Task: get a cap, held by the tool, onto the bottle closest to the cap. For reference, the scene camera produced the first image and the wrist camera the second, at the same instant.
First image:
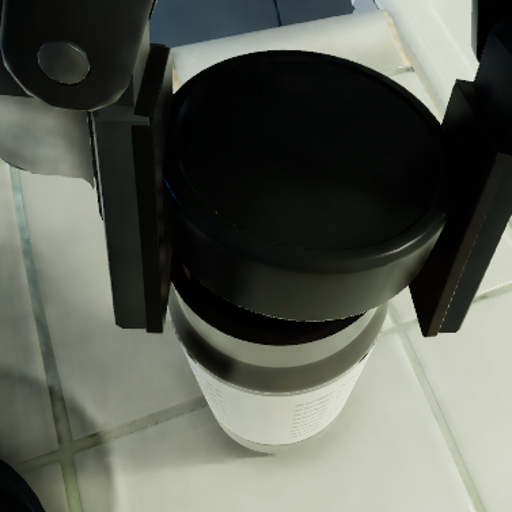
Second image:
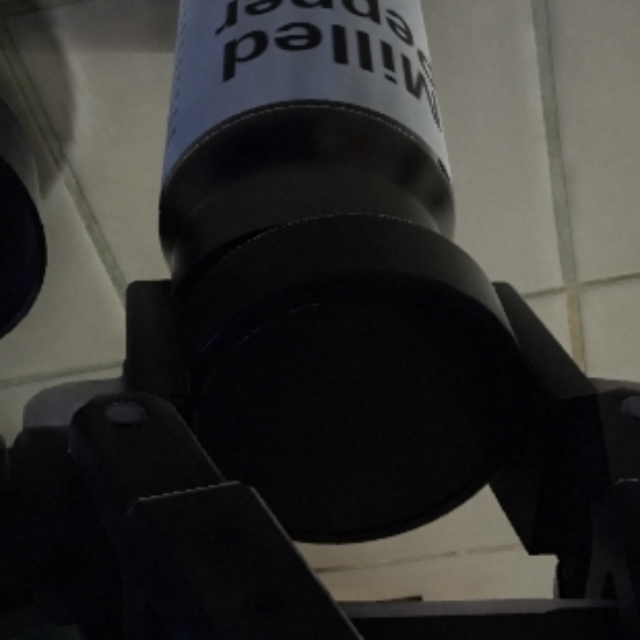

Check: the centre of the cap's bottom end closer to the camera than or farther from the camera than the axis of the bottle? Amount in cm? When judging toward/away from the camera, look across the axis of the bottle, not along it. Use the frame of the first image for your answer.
farther, 0.26 cm
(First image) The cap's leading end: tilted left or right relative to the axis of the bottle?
left
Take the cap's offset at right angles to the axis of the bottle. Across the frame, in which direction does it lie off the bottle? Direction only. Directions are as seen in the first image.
right
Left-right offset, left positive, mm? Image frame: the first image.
-3.0 mm
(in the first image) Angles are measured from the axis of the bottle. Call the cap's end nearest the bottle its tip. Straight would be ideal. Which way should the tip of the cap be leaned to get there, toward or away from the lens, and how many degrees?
Away from the lens, 9°
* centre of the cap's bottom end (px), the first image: [302, 201]
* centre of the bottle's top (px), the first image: [283, 233]
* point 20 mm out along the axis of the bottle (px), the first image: [285, 167]
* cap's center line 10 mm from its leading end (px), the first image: [311, 159]
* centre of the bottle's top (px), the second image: [309, 330]
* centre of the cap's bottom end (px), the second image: [335, 354]
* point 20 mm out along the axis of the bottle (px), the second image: [313, 444]
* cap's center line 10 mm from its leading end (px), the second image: [347, 404]
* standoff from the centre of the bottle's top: 0.65 cm
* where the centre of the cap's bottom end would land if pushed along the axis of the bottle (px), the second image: [333, 319]
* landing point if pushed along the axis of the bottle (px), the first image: [301, 221]
